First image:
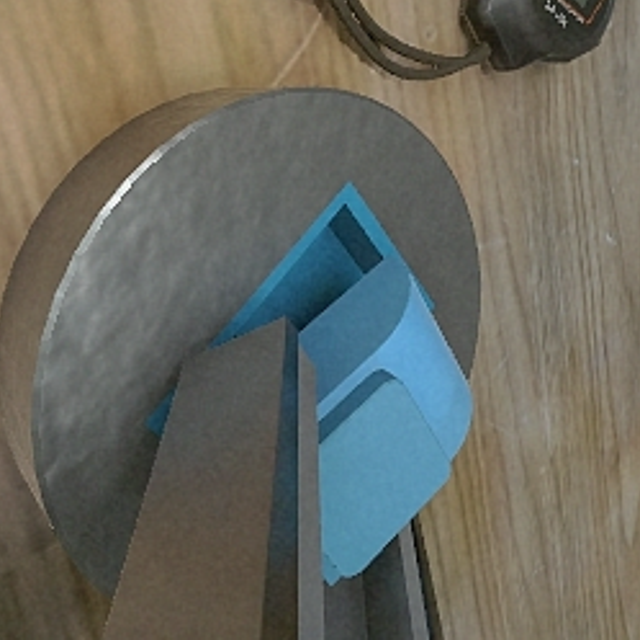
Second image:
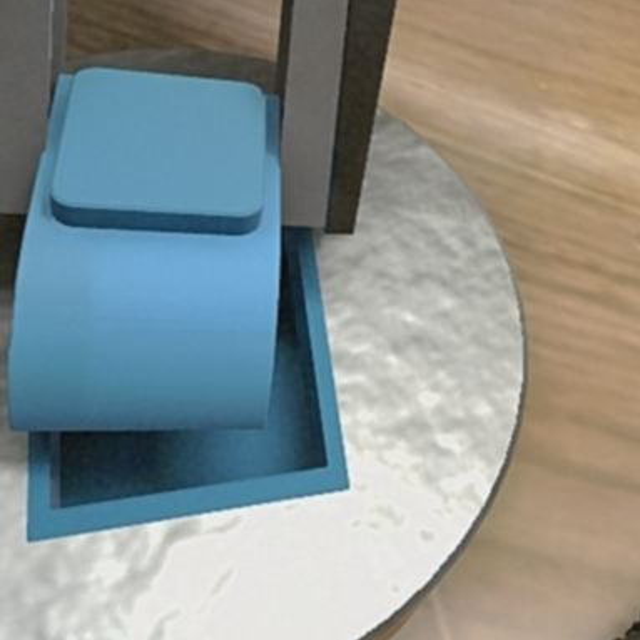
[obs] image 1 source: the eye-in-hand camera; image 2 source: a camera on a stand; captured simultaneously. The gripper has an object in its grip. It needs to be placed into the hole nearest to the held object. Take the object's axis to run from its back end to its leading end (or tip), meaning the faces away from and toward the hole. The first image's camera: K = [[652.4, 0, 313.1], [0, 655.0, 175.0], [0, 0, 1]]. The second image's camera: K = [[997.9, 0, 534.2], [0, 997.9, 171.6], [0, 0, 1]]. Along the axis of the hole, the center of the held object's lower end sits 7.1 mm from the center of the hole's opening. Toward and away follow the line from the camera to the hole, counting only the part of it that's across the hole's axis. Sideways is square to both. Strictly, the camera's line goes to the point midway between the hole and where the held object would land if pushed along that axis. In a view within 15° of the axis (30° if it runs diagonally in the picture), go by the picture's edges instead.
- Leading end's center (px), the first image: (337, 385)
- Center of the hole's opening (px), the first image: (312, 355)
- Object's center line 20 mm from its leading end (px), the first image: (395, 435)
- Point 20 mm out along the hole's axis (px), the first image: (377, 390)
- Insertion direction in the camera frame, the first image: [-0.60, -0.10, 0.79]
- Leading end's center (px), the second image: (156, 287)
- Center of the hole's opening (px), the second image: (183, 317)
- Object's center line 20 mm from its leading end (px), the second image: (161, 197)
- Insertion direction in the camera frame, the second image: [-0.27, 0.56, 0.78]
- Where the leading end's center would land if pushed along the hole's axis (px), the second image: (157, 308)
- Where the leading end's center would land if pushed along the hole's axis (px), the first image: (315, 373)
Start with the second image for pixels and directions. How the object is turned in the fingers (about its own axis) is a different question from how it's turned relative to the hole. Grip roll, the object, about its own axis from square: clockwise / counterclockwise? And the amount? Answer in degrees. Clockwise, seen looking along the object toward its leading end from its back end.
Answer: Clockwise, 1 degree
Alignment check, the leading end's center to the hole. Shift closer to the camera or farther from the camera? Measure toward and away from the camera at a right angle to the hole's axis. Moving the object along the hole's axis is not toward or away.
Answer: Closer
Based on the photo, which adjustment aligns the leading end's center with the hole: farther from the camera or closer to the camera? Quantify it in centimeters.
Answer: Closer, 0.19 cm
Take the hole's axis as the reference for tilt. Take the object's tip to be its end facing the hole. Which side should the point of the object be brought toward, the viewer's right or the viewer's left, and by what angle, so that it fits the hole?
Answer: The viewer's right, 3°
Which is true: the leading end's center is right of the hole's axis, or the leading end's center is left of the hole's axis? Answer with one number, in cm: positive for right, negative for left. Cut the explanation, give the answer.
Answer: -0.38
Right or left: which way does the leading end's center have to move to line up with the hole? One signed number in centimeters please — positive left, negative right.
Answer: -0.38
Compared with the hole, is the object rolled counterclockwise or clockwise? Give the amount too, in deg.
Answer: Clockwise, 7 degrees
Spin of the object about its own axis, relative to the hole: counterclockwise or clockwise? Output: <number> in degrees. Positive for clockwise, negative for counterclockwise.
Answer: +7
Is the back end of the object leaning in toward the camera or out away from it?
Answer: away
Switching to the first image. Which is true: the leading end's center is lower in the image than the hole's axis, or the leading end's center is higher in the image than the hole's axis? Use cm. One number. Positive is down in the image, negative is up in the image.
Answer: +0.29
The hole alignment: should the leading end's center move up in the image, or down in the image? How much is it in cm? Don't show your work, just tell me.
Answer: Up, 0.29 cm
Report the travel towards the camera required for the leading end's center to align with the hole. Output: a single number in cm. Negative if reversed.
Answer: +0.31
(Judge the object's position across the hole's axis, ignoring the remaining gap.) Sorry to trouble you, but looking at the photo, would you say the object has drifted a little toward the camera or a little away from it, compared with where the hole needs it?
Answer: away
